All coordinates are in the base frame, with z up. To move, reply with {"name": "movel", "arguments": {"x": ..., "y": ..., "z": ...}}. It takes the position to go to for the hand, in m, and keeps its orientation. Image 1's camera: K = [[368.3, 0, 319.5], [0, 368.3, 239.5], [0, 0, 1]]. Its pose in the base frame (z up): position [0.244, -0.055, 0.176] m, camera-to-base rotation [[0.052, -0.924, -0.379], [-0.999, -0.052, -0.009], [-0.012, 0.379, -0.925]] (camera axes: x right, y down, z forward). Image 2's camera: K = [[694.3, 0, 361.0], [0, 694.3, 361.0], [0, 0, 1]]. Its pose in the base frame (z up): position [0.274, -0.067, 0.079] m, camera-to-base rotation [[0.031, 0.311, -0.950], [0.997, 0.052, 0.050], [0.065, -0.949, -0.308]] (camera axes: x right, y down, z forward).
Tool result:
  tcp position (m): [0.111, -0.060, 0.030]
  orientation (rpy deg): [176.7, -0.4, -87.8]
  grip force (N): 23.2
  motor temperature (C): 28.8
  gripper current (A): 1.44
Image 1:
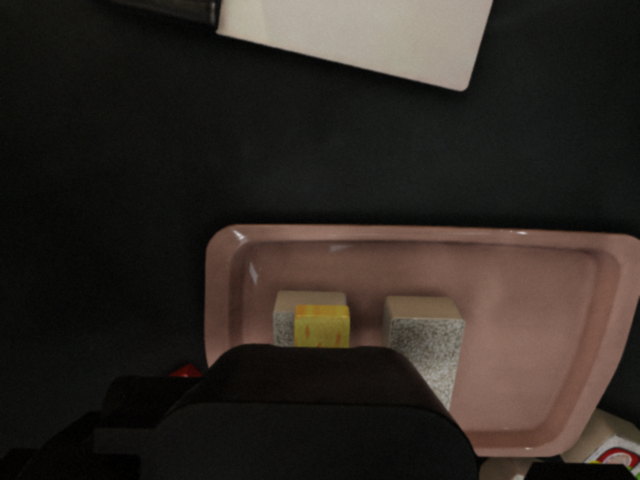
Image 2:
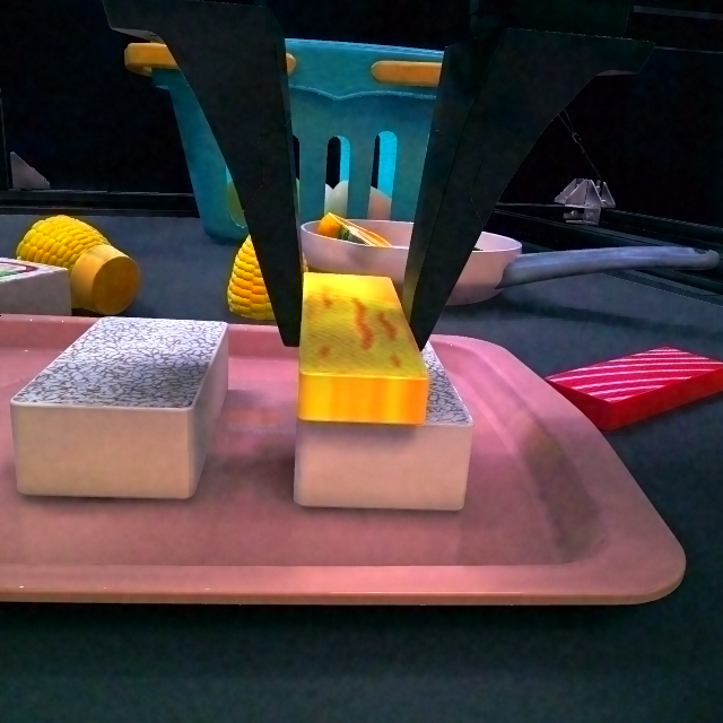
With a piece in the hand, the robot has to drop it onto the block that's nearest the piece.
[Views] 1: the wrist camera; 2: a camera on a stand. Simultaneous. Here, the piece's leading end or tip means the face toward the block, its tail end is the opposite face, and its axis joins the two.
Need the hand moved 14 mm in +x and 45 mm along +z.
{"name": "movel", "arguments": {"x": 0.125, "y": -0.060, "z": 0.075}}
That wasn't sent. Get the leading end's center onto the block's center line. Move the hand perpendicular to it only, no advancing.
{"name": "movel", "arguments": {"x": 0.109, "y": -0.054, "z": 0.030}}
